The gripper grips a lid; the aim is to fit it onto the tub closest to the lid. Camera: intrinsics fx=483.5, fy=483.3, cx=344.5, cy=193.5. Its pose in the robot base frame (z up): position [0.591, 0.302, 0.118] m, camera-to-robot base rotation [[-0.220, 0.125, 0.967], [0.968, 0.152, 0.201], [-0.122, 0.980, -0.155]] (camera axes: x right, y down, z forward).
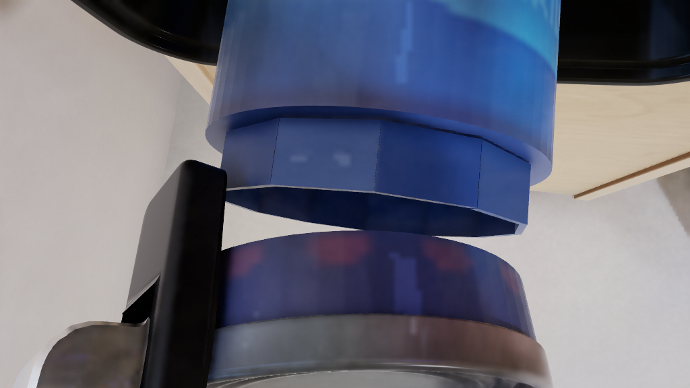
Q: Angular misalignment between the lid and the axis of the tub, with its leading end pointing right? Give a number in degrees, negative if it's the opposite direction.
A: -9

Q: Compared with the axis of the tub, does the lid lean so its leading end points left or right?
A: left

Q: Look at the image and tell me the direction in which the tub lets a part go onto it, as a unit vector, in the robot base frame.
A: [0.00, 0.00, -1.00]

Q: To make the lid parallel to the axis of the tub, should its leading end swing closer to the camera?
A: yes

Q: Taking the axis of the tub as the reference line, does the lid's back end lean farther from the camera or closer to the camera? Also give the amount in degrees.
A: closer, 23°

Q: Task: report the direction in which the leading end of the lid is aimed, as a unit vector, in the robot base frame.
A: [0.42, -0.05, -0.91]

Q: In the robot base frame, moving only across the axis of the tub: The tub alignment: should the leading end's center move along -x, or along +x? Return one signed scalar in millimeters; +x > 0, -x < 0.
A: 0

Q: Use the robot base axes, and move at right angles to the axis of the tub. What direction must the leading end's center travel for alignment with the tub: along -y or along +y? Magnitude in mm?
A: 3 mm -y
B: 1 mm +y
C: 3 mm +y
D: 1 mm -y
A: C

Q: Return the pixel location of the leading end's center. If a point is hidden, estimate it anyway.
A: (343, 311)

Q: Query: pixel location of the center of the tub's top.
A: (367, 218)

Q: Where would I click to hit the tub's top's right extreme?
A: (518, 236)

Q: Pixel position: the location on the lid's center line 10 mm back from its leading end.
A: (345, 359)

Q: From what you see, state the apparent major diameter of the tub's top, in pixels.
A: 312 px

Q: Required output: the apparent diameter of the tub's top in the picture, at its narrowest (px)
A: 36 px

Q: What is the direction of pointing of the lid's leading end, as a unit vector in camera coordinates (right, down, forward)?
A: [-0.03, -0.84, 0.53]

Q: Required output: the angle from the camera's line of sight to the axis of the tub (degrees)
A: 84°

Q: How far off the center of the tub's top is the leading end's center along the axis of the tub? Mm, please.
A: 20 mm

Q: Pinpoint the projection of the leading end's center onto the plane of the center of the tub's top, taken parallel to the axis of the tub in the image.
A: (355, 216)

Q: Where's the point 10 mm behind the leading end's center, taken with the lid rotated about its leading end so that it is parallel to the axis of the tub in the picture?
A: (337, 359)
